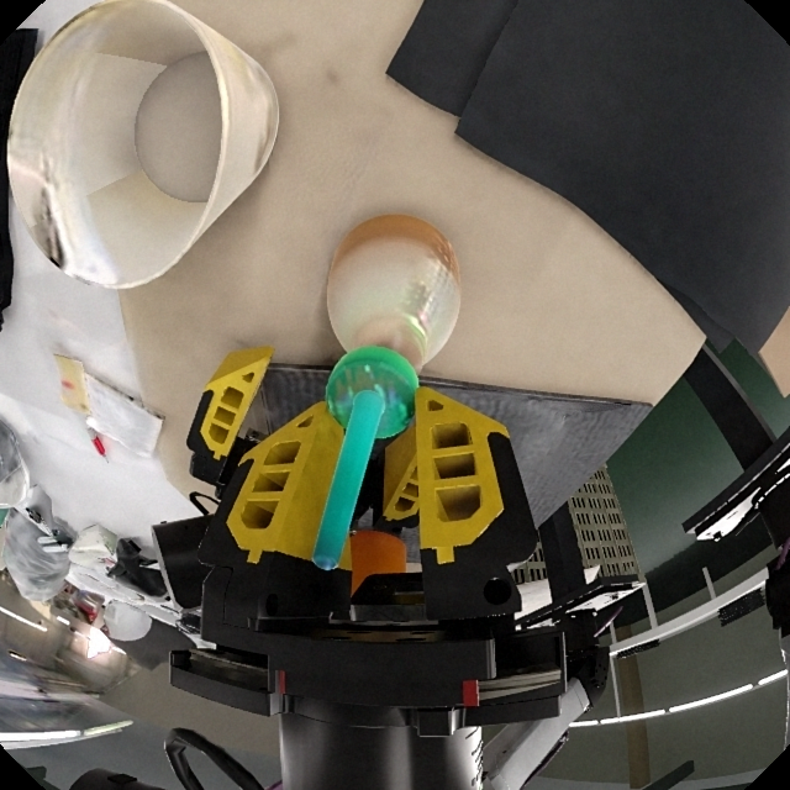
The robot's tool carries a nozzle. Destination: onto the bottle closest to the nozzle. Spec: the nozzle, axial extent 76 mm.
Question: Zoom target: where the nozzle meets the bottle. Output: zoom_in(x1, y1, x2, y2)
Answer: zoom_in(230, 290, 620, 680)
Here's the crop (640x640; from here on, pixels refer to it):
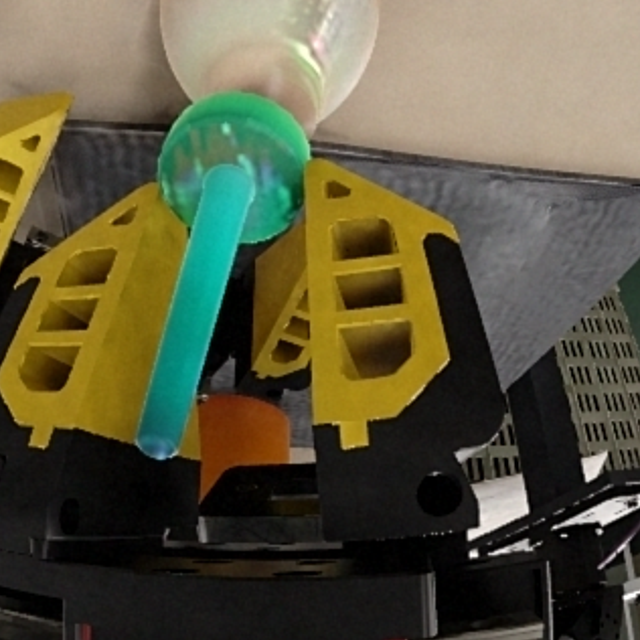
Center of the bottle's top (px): (262, 119)
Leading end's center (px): (239, 157)
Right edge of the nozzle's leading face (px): (310, 166)
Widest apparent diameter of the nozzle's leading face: 144 px
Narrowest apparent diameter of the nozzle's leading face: 124 px
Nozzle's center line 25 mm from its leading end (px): (217, 221)
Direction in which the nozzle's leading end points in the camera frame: [0.11, -0.50, 0.86]
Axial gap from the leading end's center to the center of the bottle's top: 0.55 cm
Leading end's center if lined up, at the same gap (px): (261, 135)
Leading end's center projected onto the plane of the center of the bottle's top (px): (240, 141)
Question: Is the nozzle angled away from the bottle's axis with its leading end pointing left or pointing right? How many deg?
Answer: 6° right
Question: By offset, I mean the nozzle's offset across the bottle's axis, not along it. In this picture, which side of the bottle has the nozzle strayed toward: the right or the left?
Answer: It has strayed toward the left.
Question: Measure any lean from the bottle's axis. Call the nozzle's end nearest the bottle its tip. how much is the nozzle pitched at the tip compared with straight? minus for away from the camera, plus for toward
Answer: -12°
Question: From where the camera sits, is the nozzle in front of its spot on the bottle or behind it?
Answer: behind
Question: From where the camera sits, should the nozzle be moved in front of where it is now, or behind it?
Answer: in front
